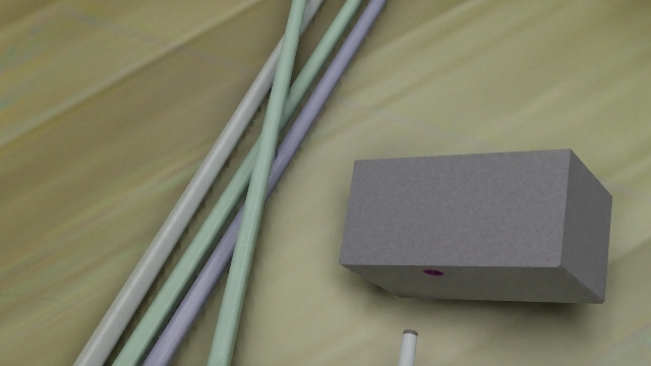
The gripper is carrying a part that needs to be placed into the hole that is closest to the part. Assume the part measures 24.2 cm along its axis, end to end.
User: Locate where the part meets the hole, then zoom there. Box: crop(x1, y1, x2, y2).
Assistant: crop(360, 210, 490, 340)
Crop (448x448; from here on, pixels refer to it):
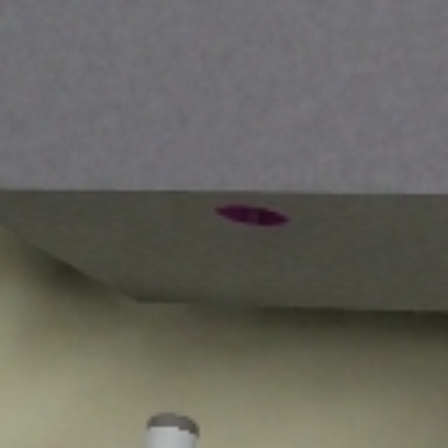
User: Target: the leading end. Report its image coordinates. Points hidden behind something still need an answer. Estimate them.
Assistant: [173, 421]
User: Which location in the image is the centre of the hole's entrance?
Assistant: [252, 215]
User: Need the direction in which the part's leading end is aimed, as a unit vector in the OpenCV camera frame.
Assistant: [0.17, -0.86, 0.47]
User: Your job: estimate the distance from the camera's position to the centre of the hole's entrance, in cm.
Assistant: 27.8 cm
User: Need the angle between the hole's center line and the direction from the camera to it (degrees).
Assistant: 76°
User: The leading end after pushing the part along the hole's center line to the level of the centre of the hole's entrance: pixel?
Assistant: [201, 209]
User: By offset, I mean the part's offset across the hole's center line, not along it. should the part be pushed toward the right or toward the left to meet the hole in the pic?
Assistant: toward the right
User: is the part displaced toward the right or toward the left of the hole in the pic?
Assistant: toward the left
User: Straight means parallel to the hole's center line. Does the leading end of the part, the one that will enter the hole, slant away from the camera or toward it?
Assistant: away
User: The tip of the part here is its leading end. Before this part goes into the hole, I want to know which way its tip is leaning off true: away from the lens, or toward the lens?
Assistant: Away from the lens
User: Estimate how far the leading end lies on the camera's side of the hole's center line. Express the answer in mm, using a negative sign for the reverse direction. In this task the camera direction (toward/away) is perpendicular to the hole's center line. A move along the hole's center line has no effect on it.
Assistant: -0.3
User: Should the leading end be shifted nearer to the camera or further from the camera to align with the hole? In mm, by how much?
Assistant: nearer, 0.3 mm
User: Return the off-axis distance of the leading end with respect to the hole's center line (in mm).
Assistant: 4.0 mm
